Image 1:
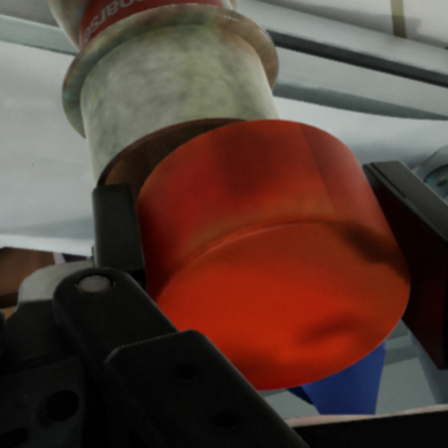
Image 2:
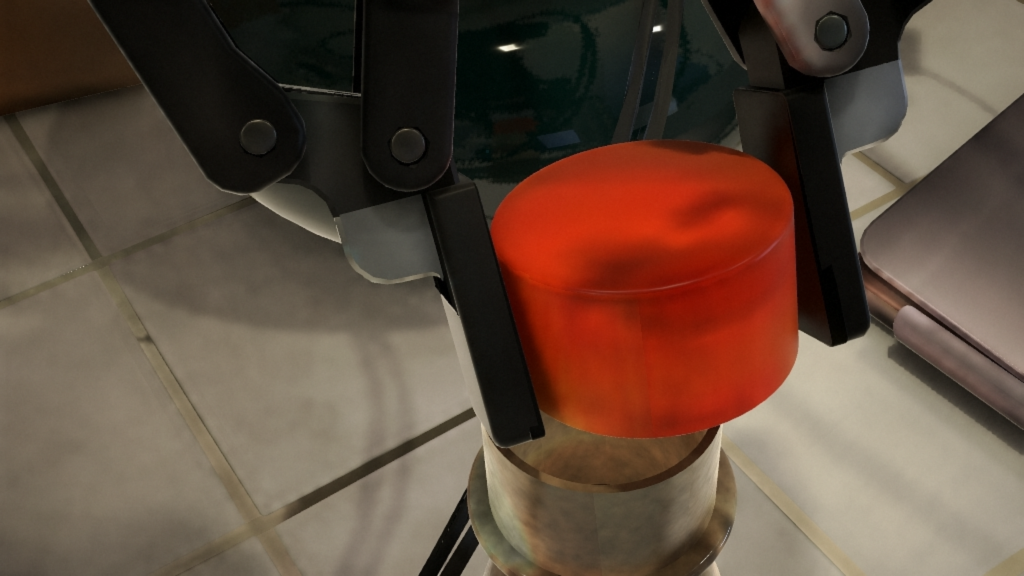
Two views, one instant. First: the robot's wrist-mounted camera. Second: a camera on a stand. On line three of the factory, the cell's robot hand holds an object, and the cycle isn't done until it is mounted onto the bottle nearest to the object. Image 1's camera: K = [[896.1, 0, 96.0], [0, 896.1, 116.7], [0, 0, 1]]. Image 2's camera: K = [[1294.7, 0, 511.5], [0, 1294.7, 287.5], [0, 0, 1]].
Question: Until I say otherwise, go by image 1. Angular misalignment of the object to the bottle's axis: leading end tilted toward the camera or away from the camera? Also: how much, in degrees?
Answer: Away, 13°
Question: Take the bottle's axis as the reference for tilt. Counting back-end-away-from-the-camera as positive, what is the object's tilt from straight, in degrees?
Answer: -13 degrees
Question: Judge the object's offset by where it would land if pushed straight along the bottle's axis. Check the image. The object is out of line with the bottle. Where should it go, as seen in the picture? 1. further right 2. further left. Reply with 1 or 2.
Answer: 2
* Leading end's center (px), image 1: (248, 209)
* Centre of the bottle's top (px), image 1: (194, 182)
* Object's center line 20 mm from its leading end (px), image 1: (274, 293)
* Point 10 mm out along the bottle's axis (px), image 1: (206, 227)
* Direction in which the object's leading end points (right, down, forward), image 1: [-0.08, -0.62, 0.78]
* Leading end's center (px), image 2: (654, 347)
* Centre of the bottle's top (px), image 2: (600, 393)
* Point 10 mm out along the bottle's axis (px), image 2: (600, 349)
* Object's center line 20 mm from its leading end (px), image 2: (641, 235)
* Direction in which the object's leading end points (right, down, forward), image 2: [0.15, 0.83, 0.54]
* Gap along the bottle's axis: 7.5 mm
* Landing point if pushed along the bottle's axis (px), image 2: (652, 380)
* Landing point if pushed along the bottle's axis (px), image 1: (239, 176)
